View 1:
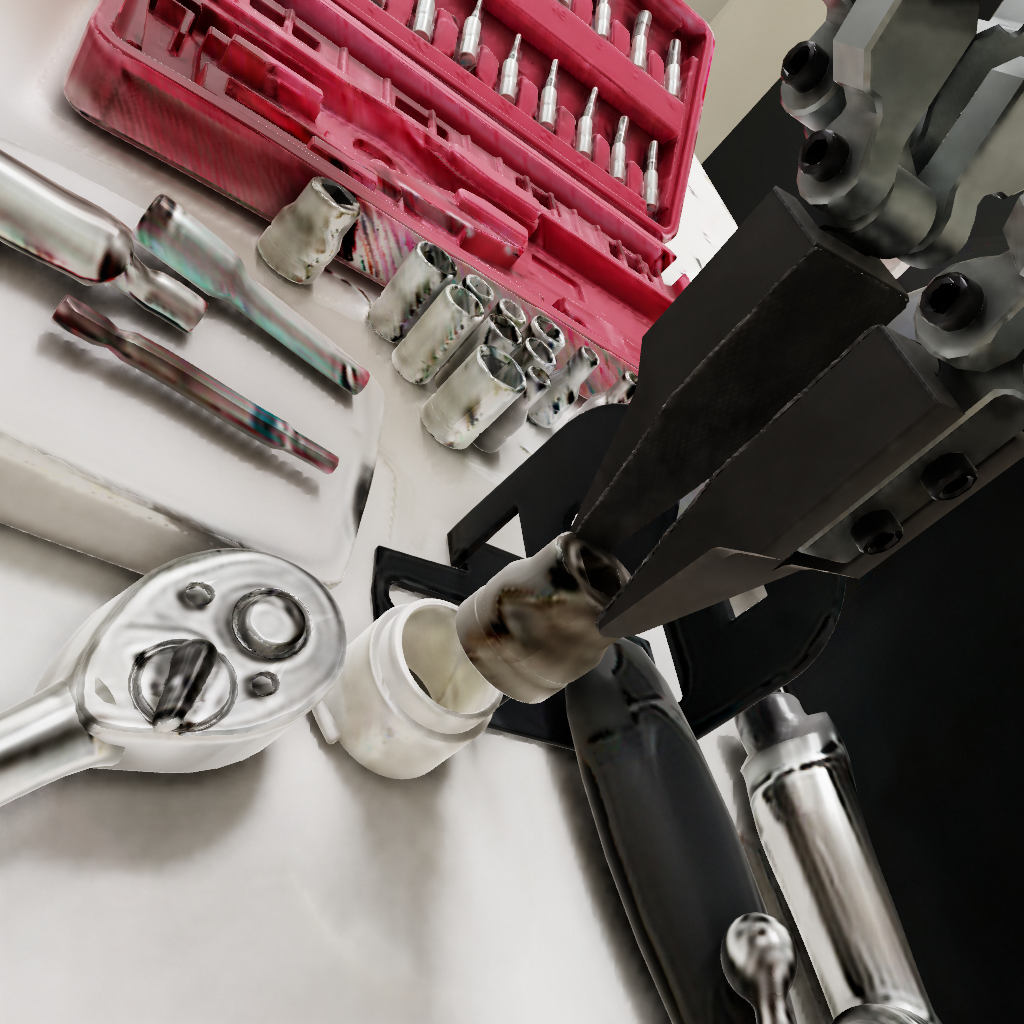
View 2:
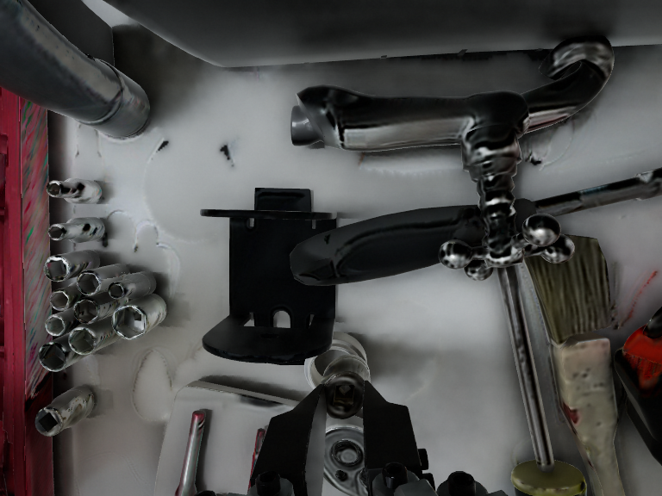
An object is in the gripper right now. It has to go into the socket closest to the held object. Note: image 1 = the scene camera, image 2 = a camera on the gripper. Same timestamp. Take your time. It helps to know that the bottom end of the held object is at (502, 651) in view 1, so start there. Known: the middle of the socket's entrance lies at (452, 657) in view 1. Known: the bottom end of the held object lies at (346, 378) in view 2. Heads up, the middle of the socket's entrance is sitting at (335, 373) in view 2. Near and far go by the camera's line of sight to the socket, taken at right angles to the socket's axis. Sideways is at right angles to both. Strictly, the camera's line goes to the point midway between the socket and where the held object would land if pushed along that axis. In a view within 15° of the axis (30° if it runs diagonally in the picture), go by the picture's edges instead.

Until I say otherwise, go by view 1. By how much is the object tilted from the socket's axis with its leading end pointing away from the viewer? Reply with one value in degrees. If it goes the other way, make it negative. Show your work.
If it were straight, the object would be seen about 52° from end-on
It's seen about 54° from end-on
Its tail end leans 54 - 52 = 2° away from the viewer, so its leading end points toward the viewer
Final answer: -2
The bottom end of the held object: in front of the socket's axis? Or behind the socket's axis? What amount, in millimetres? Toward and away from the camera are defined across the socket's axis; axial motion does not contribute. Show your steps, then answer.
View 1: leading end at (502, 651), socket at (452, 657)
View 2: leading end at (346, 378), socket at (335, 373)
Let g be the gap along the axis, d the offset away from view 1's camera, and s the offset downward in view 1
s ≈ 4.7 mm
In view 1 it looks 6.8 mm out along the axis: 0.76 g + 0.65 d - 0.01 s = 6.8
In view 2 it looks 1.5 mm out along the axis: 0.35 g - 0.6 d - 0.72 s = 1.5
Solving: g = 10.7 mm, d = -1.9 mm
Final answer: In front, 1.9 mm
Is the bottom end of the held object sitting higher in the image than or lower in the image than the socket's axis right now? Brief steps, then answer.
Leading end at (502, 651), socket at (452, 657)
Gap along the axis ≈ 10.6 mm
Pushed straight in, it lands at (464, 683)
Its miss has a component of 27.5 px toward the bottom of the picture
Scale that way ≈ 5.89 px/mm
Offset = 27.5 / 5.89 = 4.7 mm
Final answer: Lower
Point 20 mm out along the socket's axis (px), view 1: (525, 594)
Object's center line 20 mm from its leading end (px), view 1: (585, 584)
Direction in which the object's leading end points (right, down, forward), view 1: [-0.64, 0.59, 0.50]
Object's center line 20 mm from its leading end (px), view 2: (344, 397)
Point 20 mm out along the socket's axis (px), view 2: (333, 391)
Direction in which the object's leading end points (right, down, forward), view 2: [0.06, -0.05, 1.00]
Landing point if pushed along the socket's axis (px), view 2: (346, 368)
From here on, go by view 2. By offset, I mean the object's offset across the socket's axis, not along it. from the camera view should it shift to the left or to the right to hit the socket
to the left
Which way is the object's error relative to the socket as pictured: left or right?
Right
